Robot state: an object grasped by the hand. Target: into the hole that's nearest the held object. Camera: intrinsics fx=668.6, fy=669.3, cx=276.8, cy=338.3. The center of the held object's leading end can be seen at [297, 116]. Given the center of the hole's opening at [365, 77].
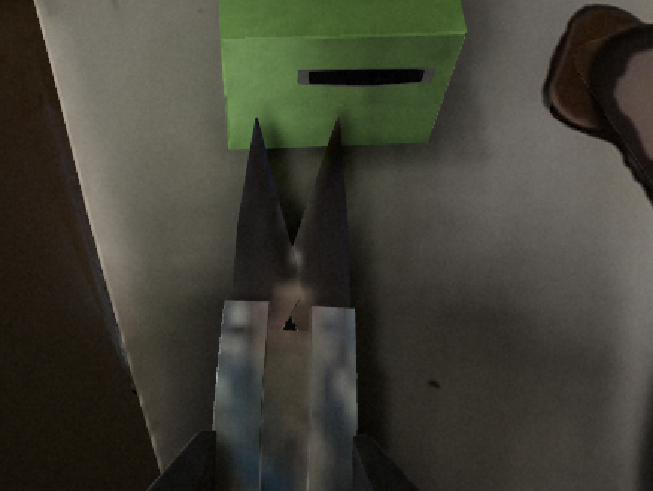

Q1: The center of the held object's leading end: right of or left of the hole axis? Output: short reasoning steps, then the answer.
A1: Leading end at [297, 116], hole at [365, 77]
Gap along the axis ≈ 8.9 mm
Pushed straight in, it lands at [294, 82]
Its miss has a component of 71.2 px left
Scale that way ≈ 4.92 px/mm
Offset = 71.2 / 4.92 = 14.5 mm
=> left
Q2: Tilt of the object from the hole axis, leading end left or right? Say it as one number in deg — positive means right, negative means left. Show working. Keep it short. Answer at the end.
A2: Leading end at [297, 116]
50 mm back along its center line: [289, 359]
If it were straight, that would be at [319, 349]
The difference has a component of 32.5 px left
At about 5.68 px/mm, that's 32.5 / 5.68 = 5.7 mm
Its back end leans asin(5.7 / 50) = 7° that way, so its leading end points right
=> 7
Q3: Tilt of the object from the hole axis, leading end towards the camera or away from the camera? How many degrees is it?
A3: towards, 5 degrees
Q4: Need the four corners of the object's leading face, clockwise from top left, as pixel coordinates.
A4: [255, 113], [340, 116], [339, 120], [255, 117]
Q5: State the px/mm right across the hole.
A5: 4.9
